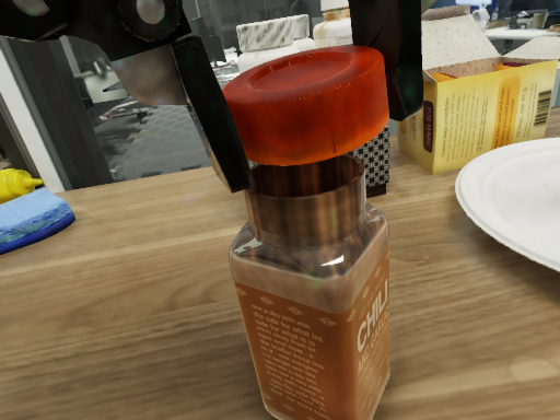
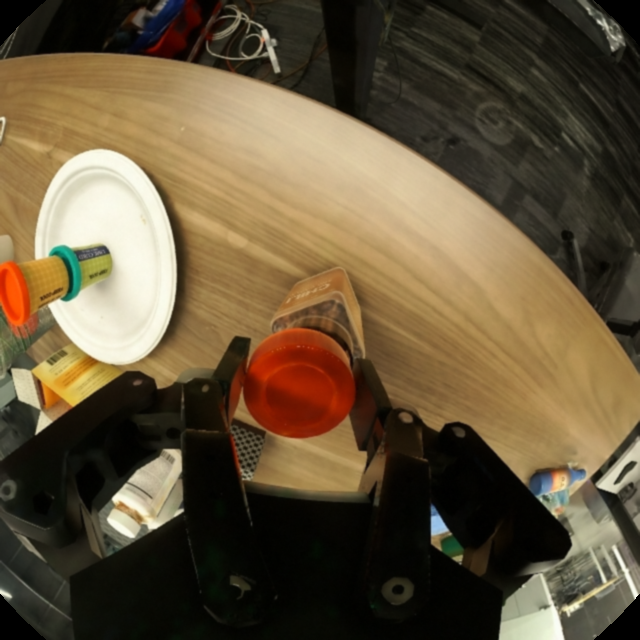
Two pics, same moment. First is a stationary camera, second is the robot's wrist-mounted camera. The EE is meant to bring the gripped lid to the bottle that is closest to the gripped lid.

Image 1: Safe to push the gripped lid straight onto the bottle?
Not yet. Tilt the gripped lid's back end 5° to the right and 7° further from the camera, pivoting on its leading end. Move the gripped lid 3.9 mm to the left and 2.7 mm nearer to the camera. Then push it straight on.
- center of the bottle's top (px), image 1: (301, 171)
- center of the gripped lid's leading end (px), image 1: (309, 126)
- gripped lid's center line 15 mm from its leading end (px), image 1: (299, 74)
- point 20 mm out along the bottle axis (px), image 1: (293, 104)
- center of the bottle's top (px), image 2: (313, 363)
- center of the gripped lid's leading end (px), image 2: (299, 376)
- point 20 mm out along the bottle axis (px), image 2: (307, 387)
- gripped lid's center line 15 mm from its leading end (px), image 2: (299, 395)
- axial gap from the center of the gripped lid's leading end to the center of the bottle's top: 12.6 mm
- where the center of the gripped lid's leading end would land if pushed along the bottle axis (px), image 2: (303, 362)
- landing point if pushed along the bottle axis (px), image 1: (313, 166)
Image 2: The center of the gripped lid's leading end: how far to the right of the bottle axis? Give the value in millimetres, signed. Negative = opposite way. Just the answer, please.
-4.6
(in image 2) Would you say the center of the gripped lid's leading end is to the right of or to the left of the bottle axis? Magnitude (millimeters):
left, 4.6 mm
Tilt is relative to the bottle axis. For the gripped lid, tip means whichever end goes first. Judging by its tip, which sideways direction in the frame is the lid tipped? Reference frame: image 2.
Left
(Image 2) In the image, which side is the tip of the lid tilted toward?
Left
